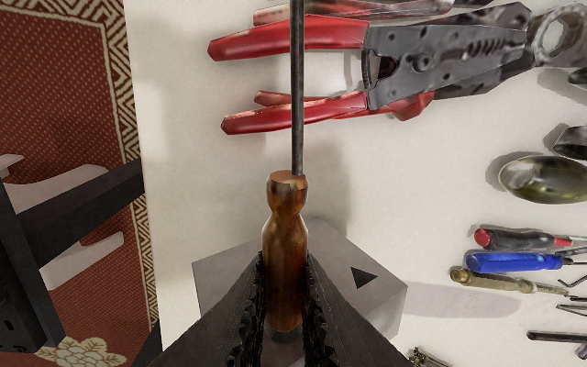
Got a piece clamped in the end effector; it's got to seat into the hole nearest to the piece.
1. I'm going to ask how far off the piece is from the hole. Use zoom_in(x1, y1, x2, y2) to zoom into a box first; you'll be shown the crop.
zoom_in(180, 157, 390, 367)
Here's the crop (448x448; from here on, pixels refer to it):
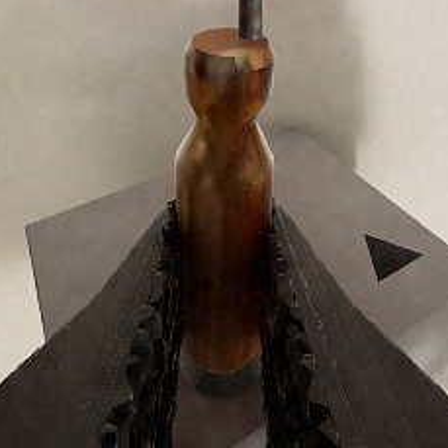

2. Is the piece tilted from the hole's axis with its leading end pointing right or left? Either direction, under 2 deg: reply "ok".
Left

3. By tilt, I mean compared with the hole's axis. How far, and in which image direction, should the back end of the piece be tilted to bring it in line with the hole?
5° to the left

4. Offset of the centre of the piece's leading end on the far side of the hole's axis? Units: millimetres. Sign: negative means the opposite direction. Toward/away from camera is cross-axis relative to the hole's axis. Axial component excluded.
0
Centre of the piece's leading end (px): (221, 338)
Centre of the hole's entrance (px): (222, 351)
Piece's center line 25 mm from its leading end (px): (223, 248)
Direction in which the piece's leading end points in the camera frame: [-0.03, 0.92, 0.40]
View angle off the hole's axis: 34 deg
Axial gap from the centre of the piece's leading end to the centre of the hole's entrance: 5 mm
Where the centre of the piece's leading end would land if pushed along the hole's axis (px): (223, 353)
